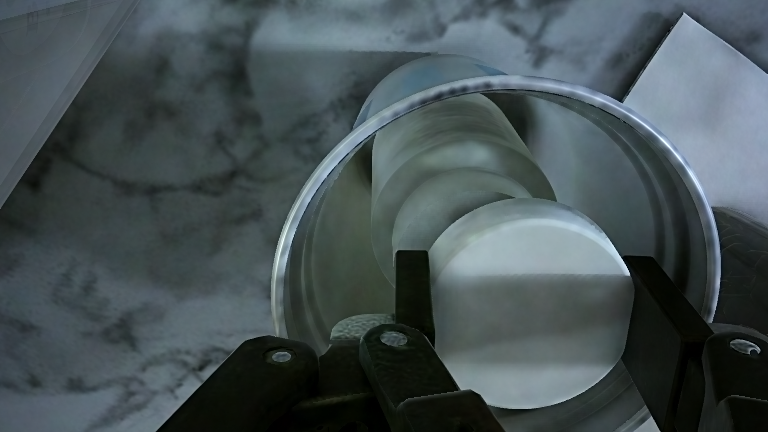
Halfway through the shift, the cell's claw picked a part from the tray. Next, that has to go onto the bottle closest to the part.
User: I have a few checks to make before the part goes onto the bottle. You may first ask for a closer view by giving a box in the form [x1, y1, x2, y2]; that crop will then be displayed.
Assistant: [320, 60, 670, 410]
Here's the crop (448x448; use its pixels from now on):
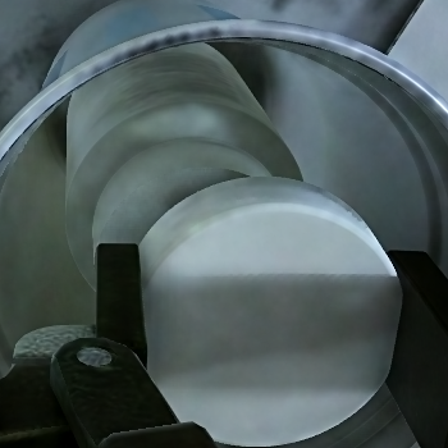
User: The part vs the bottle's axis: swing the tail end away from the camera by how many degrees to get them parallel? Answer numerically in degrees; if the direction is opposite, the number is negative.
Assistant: 0
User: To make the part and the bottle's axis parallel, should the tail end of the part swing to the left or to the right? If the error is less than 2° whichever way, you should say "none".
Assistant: none
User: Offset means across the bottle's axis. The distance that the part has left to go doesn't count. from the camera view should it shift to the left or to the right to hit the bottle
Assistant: to the left
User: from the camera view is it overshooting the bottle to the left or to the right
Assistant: to the right
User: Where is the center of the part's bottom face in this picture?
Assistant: (253, 297)
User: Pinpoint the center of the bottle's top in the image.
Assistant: (199, 266)
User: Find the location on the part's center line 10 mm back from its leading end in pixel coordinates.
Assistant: (264, 324)
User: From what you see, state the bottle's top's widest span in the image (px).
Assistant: 213 px
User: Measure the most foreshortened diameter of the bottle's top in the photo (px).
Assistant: 188 px
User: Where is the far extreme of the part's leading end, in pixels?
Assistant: (287, 402)
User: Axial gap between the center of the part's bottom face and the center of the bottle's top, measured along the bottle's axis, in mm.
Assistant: 13.1 mm
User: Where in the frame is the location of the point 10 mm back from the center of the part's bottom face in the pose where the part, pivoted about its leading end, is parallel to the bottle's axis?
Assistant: (264, 325)
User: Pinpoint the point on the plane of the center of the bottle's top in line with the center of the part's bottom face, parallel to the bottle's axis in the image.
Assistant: (241, 265)
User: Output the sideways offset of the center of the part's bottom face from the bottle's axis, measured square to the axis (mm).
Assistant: 8.2 mm
